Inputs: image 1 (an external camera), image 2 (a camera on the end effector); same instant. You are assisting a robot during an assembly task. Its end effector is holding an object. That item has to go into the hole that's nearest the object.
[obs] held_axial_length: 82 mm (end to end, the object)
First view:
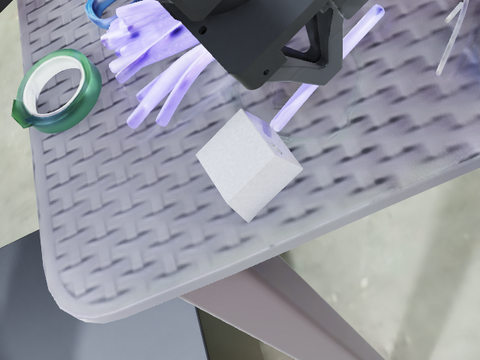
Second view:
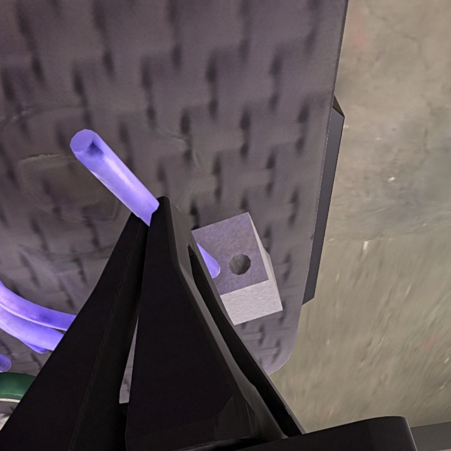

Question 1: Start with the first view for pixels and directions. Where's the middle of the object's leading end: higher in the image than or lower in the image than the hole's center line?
higher

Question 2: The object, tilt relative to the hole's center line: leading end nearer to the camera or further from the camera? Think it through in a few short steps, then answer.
If it were straight, the object would be seen about 78° from end-on
It's seen about 83° from end-on
Its rear end leans 83 - 78 = 5° further from the camera, so its leading end points nearer to the camera
Answer: nearer

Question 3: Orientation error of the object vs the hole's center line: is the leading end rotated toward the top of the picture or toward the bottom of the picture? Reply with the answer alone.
down

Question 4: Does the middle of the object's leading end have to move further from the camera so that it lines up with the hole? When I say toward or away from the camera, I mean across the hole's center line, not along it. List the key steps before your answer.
The first view: leading end at [272, 129], hole at [276, 148]
The second view: leading end at [213, 271], hole at [240, 264]
Let g be the gap along the axis, d the offset away from the first view's camera, and s the offset downward in the first view
s ≈ -8.5 mm
In the first view it looks 5.5 mm out along the axis: 0.98 g + 0.22 d = 5.5
In the second view it looks 2.5 mm out along the axis: 0.41 g + 0.85 d + 0.33 s = 2.5
Solving: g = 4.7 mm, d = 4.0 mm
Answer: no
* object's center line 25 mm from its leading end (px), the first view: [305, 93]
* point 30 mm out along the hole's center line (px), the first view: [318, 108]
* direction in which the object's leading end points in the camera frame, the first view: [-0.65, 0.73, 0.20]
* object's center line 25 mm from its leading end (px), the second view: [184, 243]
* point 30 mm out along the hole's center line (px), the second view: [220, 229]
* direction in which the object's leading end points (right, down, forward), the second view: [0.33, 0.42, 0.84]
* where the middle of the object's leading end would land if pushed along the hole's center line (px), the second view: [216, 276]
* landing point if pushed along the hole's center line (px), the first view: [266, 135]
